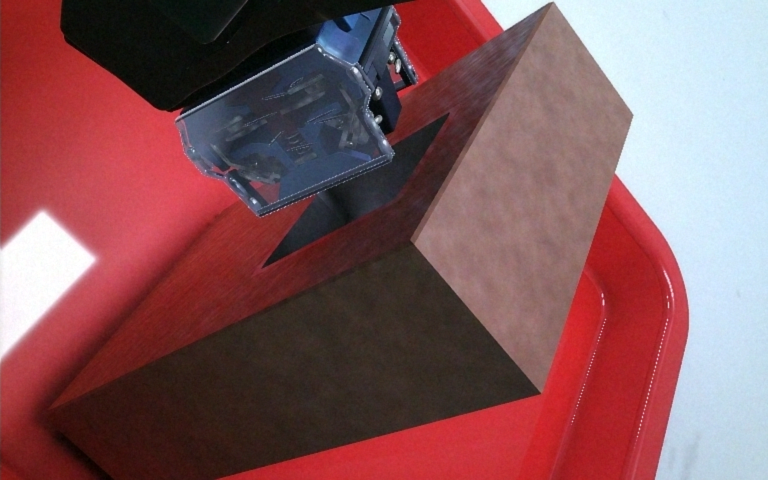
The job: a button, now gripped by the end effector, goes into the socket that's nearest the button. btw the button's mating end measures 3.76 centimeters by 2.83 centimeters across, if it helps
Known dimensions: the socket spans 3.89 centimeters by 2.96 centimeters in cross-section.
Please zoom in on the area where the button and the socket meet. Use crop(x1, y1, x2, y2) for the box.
crop(200, 0, 590, 390)
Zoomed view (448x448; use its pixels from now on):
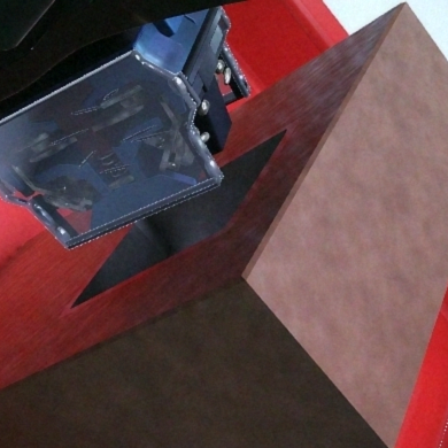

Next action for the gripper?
Swing the button's back end 3.5 deg to the left and 11.2 deg away from the viewer, pivoting on its leading end. Roll it 8.7 deg clockwise, as seen from its back end. Shift the button 3.6 mm to the left and 2.0 mm away from the viewer. Then guide it straight in.

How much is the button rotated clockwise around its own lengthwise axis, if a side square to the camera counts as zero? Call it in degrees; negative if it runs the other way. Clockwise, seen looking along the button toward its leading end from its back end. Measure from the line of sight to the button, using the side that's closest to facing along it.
+31.2

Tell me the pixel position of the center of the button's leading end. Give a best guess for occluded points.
(161, 168)

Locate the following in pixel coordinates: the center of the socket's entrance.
(177, 220)

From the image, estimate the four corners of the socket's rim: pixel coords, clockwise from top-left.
(141, 214), (290, 126), (224, 228), (67, 311)

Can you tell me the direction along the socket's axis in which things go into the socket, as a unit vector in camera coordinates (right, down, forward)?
[0.63, 0.72, 0.29]

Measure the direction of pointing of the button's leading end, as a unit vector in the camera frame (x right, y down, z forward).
[0.53, 0.70, 0.47]

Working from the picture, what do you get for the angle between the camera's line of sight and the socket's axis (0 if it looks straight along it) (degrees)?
77.1

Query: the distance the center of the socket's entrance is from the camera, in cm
16.1 cm

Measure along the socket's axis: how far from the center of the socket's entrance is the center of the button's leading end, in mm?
8.6 mm

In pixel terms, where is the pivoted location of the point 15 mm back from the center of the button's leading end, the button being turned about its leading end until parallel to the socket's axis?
(101, 97)

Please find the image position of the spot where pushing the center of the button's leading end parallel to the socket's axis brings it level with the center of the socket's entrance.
(195, 208)

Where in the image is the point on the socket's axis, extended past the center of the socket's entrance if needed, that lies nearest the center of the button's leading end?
(143, 181)

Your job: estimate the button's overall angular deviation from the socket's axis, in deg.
11.7
